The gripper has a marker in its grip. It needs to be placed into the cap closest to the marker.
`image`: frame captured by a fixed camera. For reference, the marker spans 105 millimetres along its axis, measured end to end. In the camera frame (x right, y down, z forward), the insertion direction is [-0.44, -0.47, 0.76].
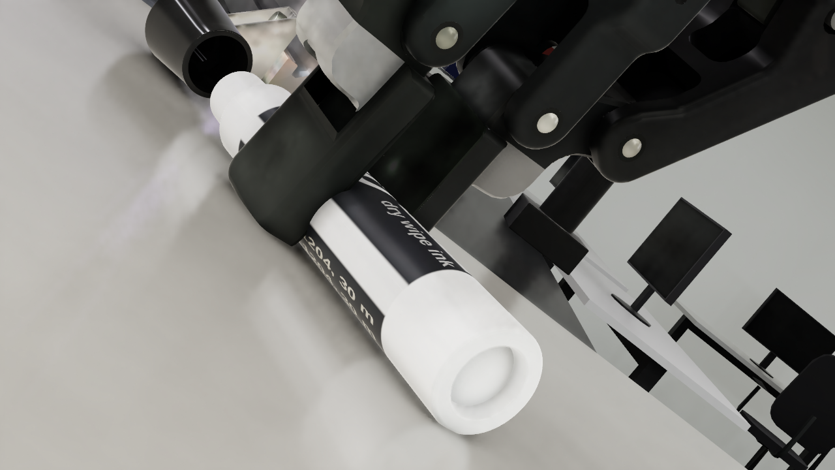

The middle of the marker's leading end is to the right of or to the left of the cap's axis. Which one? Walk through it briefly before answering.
Leading end at (238, 98), cap at (218, 65)
Gap along the axis ≈ 14.5 mm
Pushed straight in, it lands at (215, 71)
Its miss has a component of 3.9 px left
Scale that way ≈ 4.59 px/mm
Offset = 3.9 / 4.59 = 0.8 mm
So: Left
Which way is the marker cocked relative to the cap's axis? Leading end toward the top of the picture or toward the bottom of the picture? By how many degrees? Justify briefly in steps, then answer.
Leading end at (238, 98)
50 mm back along its center line: (336, 210)
If it were straight, that would be at (334, 211)
The difference has a component of 0.6 px toward the top of the picture
At about 4.9 px/mm, that's 0.6 / 4.9 = 0.1 mm
Its back end leans asin(0.1 / 50) = 0° that way
So: 0°
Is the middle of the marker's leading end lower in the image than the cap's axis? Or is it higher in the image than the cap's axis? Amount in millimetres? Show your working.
Leading end at (238, 98), cap at (218, 65)
Gap along the axis ≈ 14.5 mm
Pushed straight in, it lands at (215, 71)
Its miss has a component of 6.0 px toward the bottom of the picture
Scale that way ≈ 4.34 px/mm
Offset = 6.0 / 4.34 = 1.4 mm
So: Lower, 1.4 mm
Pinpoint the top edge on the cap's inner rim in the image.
(215, 35)
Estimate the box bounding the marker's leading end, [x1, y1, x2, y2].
[209, 71, 265, 126]
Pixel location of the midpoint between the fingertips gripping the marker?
(298, 232)
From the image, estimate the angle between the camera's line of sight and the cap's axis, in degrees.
29°
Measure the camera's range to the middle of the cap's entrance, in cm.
29.4 cm
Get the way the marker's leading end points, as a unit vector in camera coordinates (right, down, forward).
[-0.45, -0.47, 0.76]
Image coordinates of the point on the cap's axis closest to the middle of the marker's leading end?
(241, 91)
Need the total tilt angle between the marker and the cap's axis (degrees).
0°
